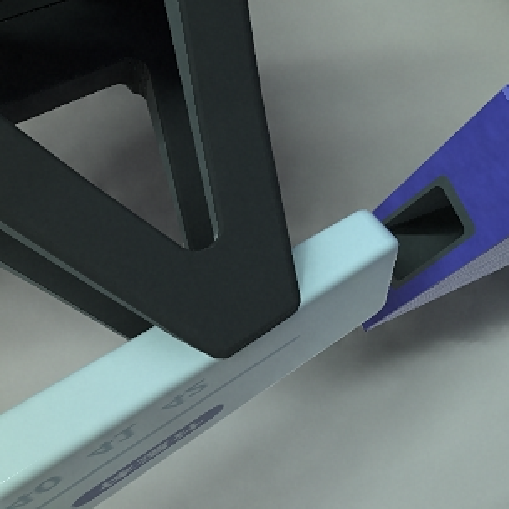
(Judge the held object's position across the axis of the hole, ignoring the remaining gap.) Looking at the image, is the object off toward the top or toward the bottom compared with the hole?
It's off toward the bottom of the image.
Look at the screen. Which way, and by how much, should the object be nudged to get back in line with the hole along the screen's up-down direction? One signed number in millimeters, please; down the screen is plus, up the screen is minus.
-2 mm
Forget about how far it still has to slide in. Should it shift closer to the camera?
No
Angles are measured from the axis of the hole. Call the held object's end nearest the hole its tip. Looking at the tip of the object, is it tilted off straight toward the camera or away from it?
Toward
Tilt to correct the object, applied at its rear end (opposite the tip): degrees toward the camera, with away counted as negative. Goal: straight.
6.9°
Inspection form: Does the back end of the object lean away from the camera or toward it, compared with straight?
The back end leans 6.9° away from the camera.
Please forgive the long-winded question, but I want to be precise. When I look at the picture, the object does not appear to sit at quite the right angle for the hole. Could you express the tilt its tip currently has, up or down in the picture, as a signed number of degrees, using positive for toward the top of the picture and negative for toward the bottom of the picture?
+10.4°
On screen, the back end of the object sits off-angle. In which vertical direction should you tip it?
Up
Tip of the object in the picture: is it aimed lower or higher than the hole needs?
higher
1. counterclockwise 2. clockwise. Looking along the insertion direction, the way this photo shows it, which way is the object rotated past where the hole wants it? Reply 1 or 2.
1
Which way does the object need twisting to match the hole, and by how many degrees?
Clockwise, 15.5°
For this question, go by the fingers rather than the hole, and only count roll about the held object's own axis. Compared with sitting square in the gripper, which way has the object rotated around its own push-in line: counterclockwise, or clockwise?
It has rotated counterclockwise, by 18.9 degrees.
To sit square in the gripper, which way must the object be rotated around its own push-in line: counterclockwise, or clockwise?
It must be rotated clockwise, by 18.9 degrees.
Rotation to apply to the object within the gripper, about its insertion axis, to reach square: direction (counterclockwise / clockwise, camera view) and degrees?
clockwise, 18.9°
